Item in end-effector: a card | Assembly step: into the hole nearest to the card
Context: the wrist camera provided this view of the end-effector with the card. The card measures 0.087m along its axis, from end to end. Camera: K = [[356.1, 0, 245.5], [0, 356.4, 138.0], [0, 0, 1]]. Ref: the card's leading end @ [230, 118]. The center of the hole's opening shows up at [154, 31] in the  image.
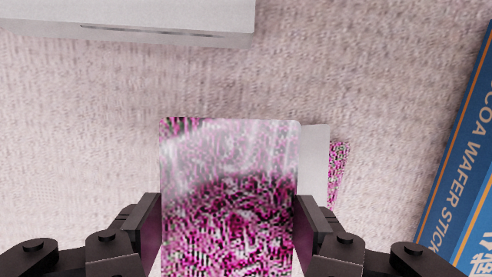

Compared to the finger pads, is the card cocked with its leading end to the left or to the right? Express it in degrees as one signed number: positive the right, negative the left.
0
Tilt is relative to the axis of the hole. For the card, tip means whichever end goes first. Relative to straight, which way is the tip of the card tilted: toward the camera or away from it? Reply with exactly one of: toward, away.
toward
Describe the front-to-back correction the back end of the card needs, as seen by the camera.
Leaning toward the camera
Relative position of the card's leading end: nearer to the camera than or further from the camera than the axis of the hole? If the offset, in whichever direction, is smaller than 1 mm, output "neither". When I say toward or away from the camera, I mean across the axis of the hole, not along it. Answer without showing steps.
Nearer
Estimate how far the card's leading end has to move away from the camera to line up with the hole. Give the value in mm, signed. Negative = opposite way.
+11
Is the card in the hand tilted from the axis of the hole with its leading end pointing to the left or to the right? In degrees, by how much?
3° left
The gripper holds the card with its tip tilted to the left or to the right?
The tip is tilted to the left.
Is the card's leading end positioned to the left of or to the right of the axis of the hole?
Right
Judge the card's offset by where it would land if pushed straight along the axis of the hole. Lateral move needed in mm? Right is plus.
-33 mm
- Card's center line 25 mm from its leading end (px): [229, 178]
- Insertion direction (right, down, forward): [0.05, -1.00, 0.02]
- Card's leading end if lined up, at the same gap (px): [149, 115]
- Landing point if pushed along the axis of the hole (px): [235, 31]
